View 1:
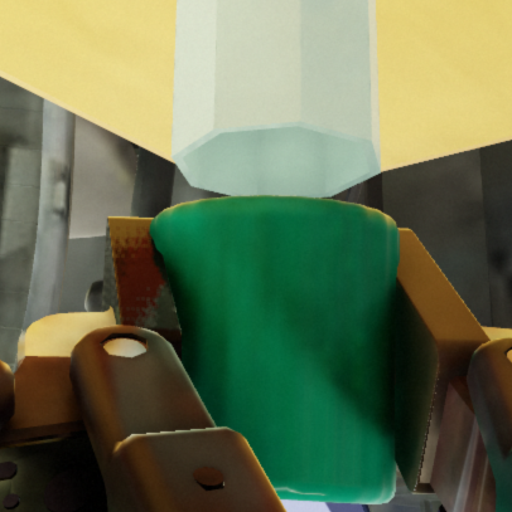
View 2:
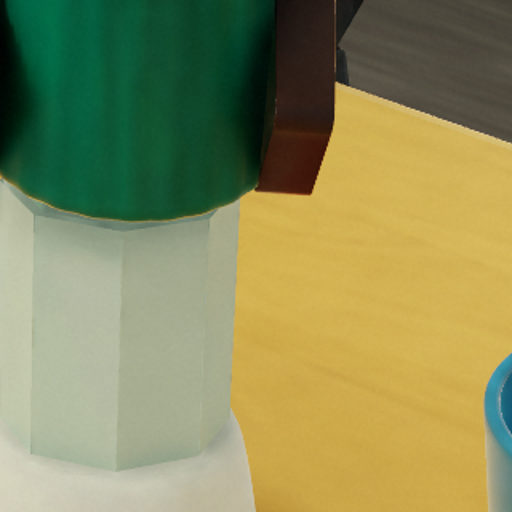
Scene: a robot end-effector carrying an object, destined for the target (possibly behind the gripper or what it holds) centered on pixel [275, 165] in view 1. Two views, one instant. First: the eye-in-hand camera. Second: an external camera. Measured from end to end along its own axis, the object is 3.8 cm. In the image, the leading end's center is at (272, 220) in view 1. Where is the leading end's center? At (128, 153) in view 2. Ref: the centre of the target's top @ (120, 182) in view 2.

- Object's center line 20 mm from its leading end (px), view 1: (269, 361)
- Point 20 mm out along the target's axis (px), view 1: (276, 303)
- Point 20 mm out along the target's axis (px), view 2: (126, 27)
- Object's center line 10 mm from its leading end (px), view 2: (132, 79)
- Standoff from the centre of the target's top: 6.1 mm
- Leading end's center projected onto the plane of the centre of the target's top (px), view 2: (127, 200)
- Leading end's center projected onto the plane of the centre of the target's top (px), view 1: (272, 180)
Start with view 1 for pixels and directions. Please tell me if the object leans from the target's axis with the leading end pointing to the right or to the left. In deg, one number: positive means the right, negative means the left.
1
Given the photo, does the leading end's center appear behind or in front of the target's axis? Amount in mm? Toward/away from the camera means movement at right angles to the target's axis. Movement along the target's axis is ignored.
5.6 mm behind
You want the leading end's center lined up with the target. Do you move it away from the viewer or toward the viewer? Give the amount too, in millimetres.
5.6 mm toward
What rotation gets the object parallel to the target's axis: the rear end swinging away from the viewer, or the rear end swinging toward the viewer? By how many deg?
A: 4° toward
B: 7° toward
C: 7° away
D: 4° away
B
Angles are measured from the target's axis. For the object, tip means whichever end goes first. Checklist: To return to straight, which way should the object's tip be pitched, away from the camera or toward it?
The tip should be pitched 7° away from the camera.
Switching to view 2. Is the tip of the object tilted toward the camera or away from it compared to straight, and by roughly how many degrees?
Away from the camera, 7°
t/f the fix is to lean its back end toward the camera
false
